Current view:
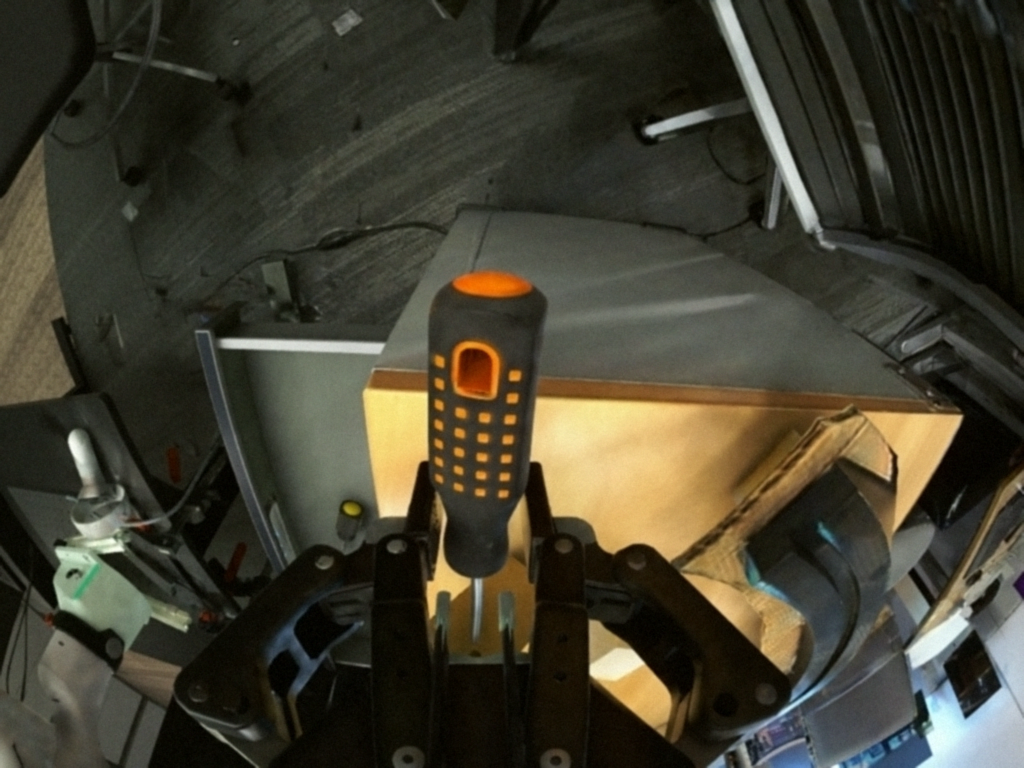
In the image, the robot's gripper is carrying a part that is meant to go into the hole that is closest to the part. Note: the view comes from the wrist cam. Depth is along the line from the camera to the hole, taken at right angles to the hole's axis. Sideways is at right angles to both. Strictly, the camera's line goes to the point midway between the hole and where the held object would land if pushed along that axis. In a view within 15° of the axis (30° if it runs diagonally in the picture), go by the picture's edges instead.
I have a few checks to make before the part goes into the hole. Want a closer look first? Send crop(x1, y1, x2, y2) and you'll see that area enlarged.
crop(440, 580, 540, 680)
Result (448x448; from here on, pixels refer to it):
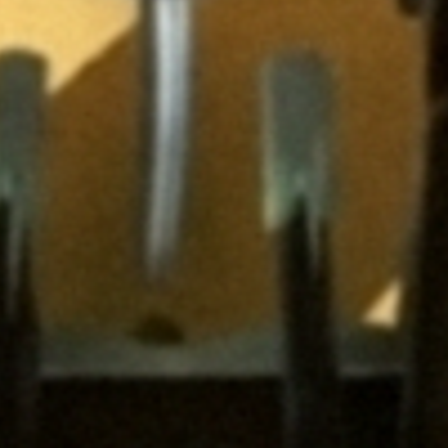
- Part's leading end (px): (151, 285)
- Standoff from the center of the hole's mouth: 2 mm
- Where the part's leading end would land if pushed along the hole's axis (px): (145, 292)
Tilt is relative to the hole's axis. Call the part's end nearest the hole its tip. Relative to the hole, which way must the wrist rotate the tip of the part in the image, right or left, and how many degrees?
Left, 16 degrees
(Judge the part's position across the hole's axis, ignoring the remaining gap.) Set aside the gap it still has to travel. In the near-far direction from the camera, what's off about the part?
It's too far from the camera.
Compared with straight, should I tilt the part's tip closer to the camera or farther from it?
Closer to the camera.
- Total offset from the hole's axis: 6 mm
